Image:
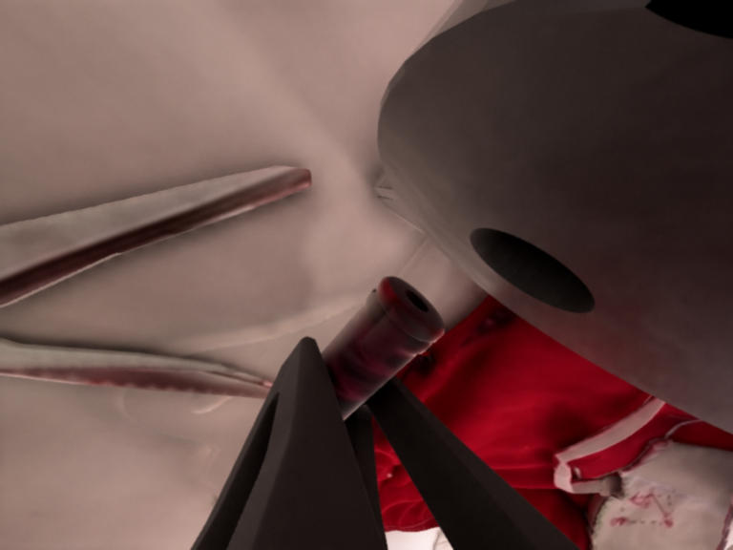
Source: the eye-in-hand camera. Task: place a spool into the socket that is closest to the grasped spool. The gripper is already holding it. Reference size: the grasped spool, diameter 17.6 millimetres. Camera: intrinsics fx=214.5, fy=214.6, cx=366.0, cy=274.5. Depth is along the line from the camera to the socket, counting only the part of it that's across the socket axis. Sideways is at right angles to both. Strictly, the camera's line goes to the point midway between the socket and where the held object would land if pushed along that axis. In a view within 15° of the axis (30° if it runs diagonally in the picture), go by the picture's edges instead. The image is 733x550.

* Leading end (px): (416, 300)
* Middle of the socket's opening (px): (520, 269)
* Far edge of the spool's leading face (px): (425, 296)
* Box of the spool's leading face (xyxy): [385, 273, 447, 332]
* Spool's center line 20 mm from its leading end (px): (362, 355)
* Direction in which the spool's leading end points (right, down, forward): [0.60, -0.73, -0.33]
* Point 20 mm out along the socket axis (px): (438, 350)
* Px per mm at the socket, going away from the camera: 2.3
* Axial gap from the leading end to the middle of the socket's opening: 16.3 mm
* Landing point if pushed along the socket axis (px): (469, 245)
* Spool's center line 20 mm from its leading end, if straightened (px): (356, 362)
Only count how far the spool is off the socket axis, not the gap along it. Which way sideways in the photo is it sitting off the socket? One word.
left
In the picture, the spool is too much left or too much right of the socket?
Too much left
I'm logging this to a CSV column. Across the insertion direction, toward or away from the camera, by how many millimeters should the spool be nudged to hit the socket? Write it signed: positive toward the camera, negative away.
6.2
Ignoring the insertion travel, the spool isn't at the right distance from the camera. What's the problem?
It's too far from the camera.
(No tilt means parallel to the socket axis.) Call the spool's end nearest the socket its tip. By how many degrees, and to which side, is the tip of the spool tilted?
2° to the right
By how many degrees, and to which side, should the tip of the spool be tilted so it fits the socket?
2° to the left
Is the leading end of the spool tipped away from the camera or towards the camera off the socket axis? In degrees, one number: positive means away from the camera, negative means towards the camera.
-14
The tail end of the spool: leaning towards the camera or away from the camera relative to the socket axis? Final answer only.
Away
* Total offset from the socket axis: 11.4 mm
